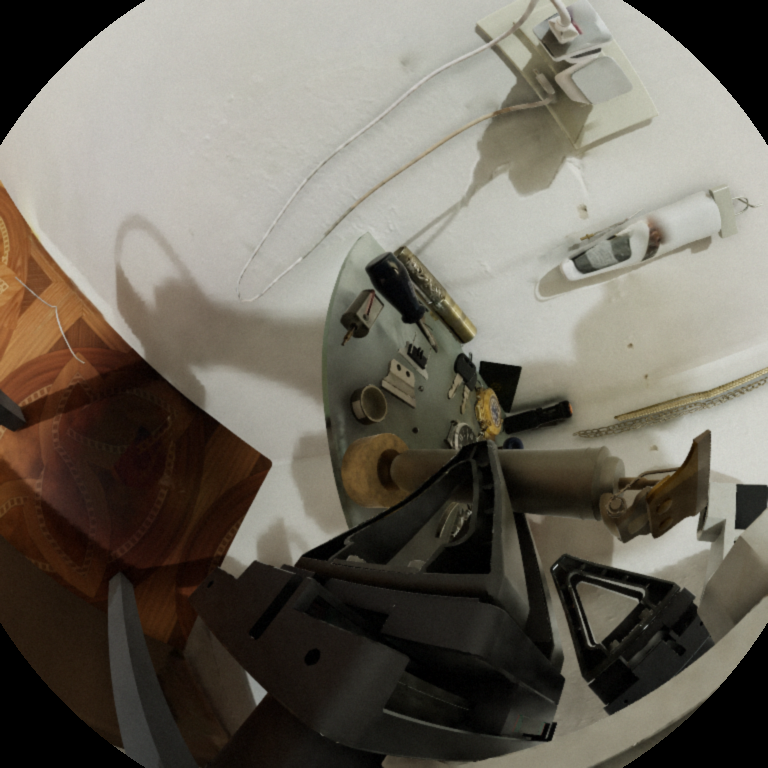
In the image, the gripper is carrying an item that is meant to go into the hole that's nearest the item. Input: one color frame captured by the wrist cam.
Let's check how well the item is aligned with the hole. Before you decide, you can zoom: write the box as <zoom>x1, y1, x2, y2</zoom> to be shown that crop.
<zoom>350, 440, 470, 560</zoom>
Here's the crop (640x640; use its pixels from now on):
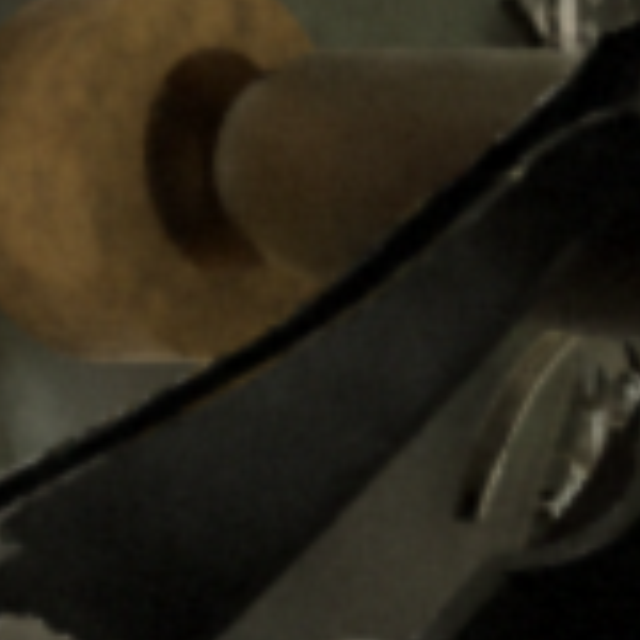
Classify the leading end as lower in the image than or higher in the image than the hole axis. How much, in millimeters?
lower, 0.6 mm
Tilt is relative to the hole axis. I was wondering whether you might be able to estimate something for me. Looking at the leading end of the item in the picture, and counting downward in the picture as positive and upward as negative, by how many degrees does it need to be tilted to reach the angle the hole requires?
+8°
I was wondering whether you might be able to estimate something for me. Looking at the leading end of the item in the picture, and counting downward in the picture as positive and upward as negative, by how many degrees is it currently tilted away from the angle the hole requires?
-8°
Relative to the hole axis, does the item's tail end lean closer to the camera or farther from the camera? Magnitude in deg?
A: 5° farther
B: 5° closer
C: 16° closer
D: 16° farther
C
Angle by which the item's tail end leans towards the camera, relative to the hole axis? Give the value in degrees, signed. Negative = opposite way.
+16
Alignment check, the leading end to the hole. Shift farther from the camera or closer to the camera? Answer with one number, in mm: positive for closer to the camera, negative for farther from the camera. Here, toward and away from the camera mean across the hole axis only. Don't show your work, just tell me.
+2.9
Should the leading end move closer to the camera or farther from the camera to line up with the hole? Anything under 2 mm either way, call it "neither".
closer
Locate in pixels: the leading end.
(291, 159)
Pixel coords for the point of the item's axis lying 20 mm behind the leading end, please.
(419, 174)
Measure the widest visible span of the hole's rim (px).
230 px
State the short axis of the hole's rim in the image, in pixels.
153 px
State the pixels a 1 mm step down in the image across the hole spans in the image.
9.7
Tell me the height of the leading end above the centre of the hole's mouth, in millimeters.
6.2 mm
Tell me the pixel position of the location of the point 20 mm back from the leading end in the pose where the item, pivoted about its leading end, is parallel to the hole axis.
(456, 138)
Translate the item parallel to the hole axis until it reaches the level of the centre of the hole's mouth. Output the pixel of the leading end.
(244, 164)
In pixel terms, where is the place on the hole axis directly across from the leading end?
(272, 155)
